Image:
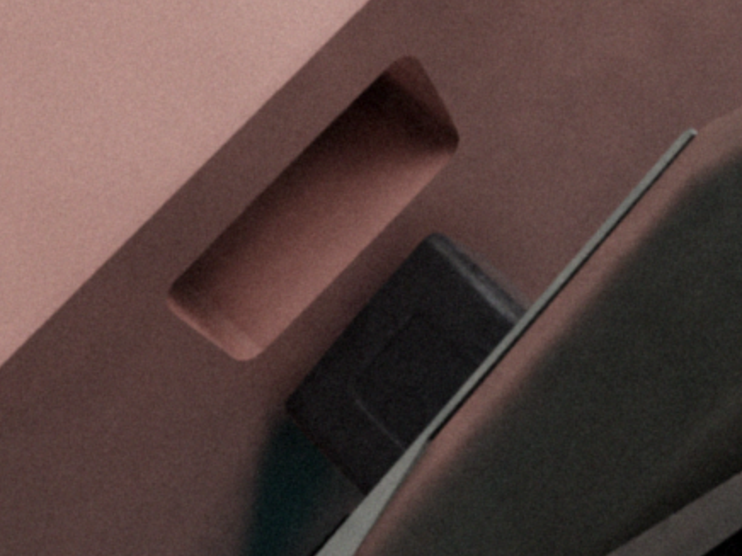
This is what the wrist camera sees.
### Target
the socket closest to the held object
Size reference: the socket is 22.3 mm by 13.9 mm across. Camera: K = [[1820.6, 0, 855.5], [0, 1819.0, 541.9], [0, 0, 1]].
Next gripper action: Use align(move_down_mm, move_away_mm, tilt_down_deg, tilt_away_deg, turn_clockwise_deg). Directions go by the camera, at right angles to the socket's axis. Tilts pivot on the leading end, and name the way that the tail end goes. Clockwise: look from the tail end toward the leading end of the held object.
align(-3.1, -13.9, -3, 0, 14)
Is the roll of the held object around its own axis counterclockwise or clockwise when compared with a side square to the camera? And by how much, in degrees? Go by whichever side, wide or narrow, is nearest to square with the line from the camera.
counterclockwise, 13 degrees
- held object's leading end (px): (381, 326)
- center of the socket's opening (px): (323, 214)
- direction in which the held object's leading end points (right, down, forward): [-0.70, -0.68, 0.21]
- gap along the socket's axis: 1.4 mm
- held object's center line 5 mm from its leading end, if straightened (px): (429, 368)
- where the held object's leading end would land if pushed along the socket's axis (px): (368, 314)
